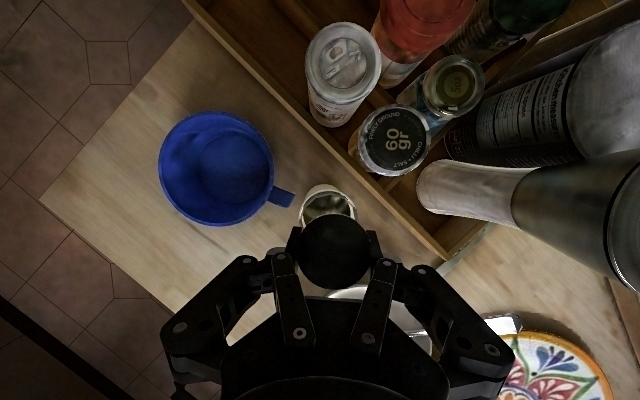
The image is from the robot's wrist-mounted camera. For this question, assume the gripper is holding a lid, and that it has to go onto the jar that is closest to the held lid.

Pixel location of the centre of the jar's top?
[329, 223]
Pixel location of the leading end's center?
[333, 247]
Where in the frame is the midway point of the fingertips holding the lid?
[333, 238]
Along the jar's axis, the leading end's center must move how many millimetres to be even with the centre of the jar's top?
Can't tell exactly from nearly end-on: roughly 0 to 17 mm. A side view would settle it.
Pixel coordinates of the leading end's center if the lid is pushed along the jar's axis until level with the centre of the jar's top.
[332, 245]
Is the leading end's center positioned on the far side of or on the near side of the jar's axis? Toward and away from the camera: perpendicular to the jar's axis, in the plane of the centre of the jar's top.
far side
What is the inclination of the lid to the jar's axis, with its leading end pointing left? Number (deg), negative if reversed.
-2
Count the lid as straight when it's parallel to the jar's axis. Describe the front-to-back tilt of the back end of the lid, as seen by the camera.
Leaning toward the camera
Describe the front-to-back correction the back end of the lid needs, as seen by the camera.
Leaning away from the camera
